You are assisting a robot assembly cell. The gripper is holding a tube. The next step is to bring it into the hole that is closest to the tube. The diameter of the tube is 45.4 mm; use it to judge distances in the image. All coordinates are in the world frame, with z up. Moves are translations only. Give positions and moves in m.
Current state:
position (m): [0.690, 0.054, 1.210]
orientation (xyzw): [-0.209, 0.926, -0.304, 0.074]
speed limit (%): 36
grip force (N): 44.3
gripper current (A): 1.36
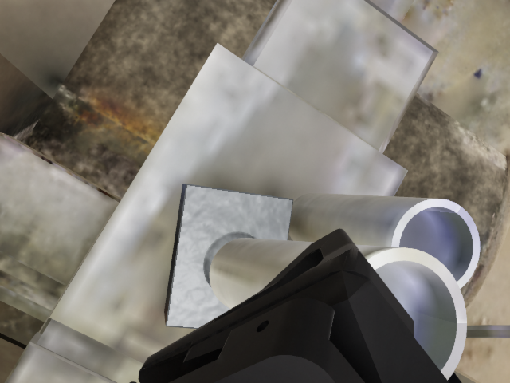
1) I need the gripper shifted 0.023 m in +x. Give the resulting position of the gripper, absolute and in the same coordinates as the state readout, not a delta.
[0.713, 0.054, 1.210]
